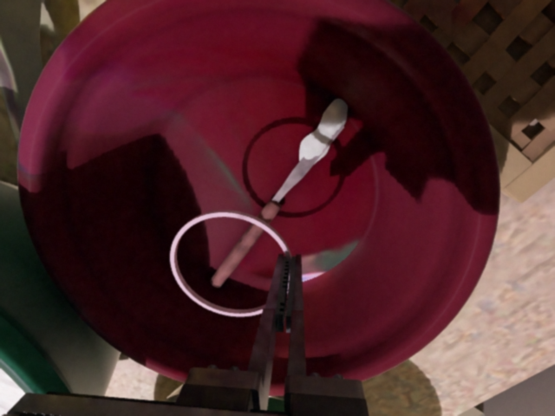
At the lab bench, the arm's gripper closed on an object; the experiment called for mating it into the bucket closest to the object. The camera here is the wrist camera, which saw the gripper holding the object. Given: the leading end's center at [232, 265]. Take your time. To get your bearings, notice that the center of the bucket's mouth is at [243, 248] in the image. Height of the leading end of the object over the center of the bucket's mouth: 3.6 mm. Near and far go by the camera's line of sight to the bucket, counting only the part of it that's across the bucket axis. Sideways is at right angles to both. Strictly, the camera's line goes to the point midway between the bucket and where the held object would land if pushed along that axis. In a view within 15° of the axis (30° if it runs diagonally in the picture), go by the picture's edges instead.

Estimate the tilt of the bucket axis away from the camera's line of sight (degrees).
35
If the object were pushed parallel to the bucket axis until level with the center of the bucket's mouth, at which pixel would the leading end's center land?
[233, 262]
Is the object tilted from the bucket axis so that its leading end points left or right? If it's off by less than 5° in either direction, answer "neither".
neither
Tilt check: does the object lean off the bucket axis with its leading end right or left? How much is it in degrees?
1° right
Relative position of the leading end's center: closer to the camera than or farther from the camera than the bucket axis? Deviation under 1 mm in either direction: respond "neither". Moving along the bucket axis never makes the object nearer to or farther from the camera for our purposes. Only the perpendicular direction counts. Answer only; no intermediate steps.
farther
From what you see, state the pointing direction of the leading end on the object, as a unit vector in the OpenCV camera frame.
[0.10, -0.40, 0.91]
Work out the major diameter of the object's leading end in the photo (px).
123
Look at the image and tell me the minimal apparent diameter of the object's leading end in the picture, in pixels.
99
